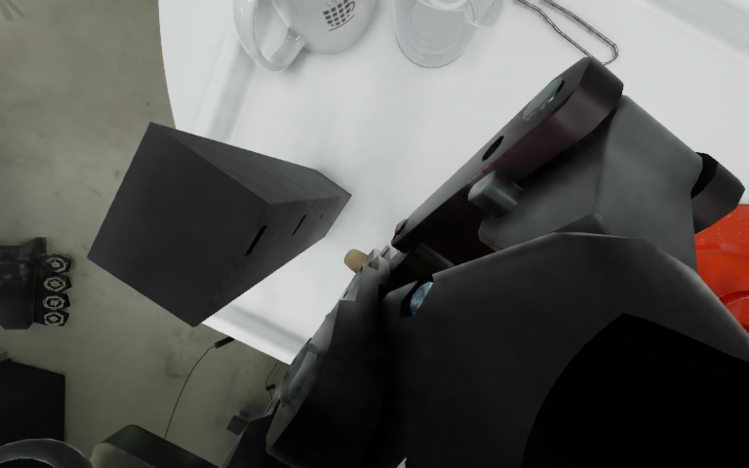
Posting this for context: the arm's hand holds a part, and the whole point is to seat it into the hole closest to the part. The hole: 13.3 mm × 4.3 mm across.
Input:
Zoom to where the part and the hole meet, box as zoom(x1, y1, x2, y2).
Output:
zoom(260, 190, 370, 300)
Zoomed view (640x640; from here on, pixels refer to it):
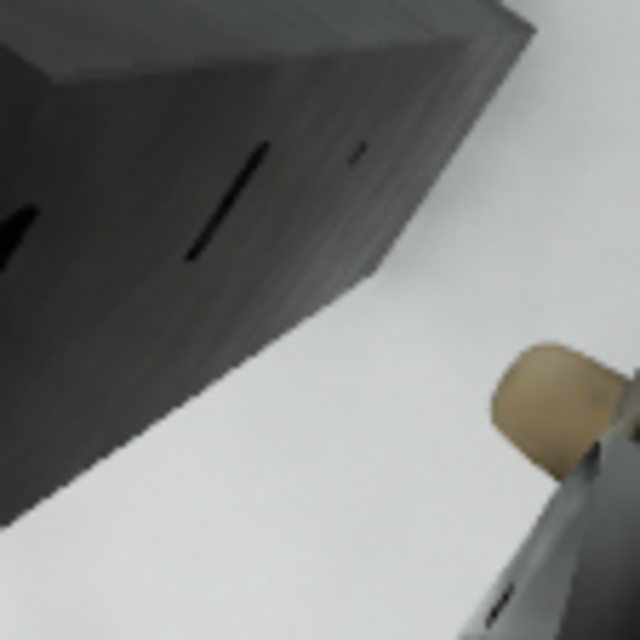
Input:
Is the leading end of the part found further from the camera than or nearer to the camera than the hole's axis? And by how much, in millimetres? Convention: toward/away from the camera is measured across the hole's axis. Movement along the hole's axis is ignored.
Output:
Can't tell exactly from this view: somewhere between 10.0 mm nearer and 0.0 mm. A closer look or another angle would help.
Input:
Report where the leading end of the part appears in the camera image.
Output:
[505, 370]
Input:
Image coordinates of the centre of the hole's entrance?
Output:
[227, 202]
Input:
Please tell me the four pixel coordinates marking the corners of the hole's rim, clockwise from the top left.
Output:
[258, 143], [275, 138], [198, 258], [179, 266]
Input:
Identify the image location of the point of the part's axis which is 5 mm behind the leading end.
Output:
[552, 403]
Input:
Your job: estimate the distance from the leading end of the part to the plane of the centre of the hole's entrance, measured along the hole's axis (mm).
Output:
28.5
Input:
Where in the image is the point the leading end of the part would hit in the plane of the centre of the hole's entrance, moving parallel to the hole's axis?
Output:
[234, 185]
